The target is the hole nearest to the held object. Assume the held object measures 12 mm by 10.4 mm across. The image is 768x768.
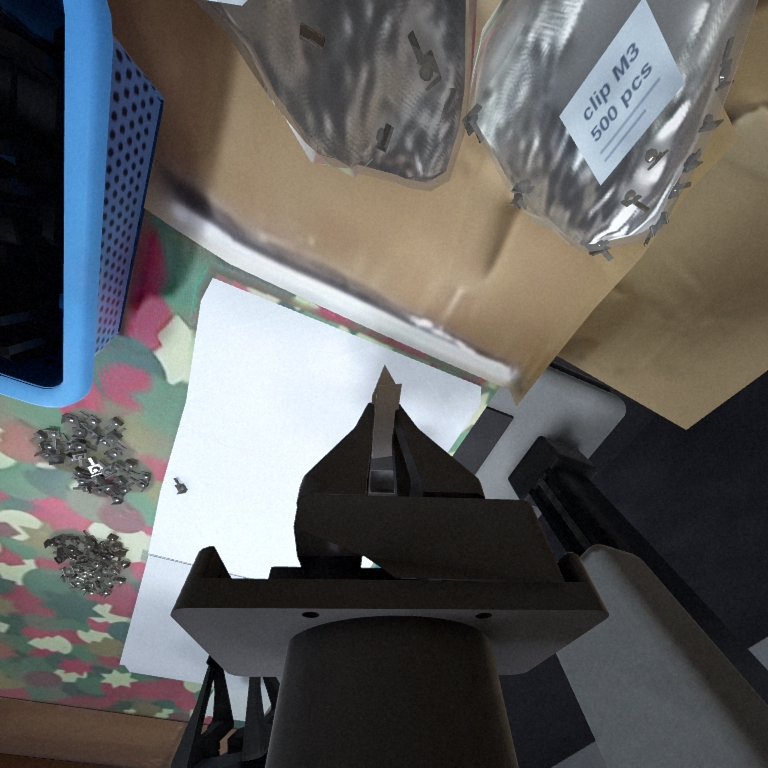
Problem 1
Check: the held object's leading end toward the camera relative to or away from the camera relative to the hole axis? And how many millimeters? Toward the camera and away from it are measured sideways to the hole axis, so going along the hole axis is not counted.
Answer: 1.6 mm away

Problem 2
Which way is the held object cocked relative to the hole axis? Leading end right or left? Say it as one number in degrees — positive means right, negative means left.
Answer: 0.2

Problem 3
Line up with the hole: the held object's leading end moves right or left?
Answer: Right

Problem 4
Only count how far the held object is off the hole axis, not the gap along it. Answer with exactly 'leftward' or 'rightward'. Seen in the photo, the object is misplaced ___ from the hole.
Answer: leftward

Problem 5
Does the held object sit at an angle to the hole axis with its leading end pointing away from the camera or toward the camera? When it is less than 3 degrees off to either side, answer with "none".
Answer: none

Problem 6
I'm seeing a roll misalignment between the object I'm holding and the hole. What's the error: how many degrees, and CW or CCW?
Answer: 12.2° CCW
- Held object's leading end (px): (380, 450)
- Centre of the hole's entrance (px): (383, 481)
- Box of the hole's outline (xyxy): [370, 470, 398, 493]
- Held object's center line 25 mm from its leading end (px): (383, 419)
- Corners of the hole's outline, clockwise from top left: (370, 470), (396, 471), (398, 493), (370, 492)
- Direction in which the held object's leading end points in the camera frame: [-0.07, 0.79, 0.60]
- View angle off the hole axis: 33.7 degrees
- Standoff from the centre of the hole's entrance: 28.1 mm
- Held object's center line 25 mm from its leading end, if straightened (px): (383, 420)
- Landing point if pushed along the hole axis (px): (377, 478)
